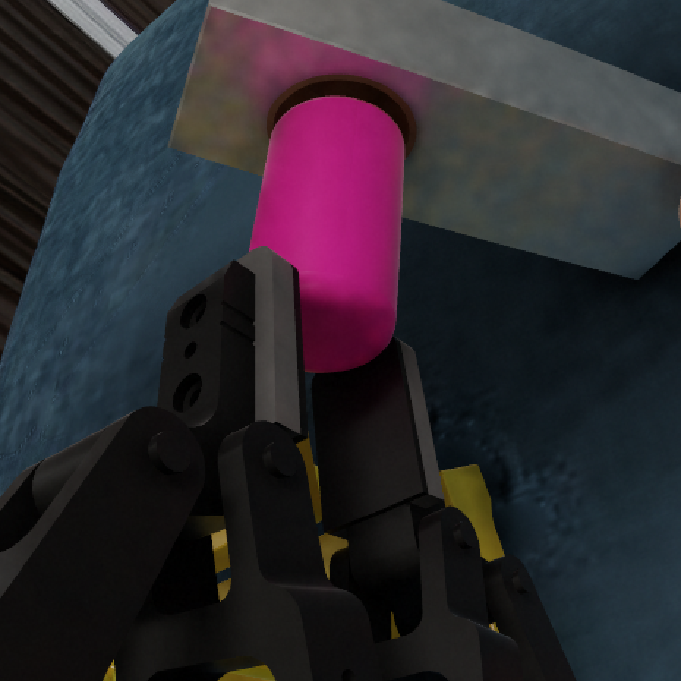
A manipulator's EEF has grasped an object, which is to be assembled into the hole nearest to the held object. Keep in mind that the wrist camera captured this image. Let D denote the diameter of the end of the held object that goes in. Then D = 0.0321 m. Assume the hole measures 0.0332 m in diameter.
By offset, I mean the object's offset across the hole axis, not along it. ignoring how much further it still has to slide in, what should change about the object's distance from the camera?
make it farther

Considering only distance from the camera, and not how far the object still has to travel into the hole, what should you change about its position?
Move it farther from the camera

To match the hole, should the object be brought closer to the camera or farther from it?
Farther

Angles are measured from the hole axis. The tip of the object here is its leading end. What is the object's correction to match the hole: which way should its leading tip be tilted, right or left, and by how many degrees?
Right, 2 degrees

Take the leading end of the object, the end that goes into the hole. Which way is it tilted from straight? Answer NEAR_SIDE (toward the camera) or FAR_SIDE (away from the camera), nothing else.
FAR_SIDE
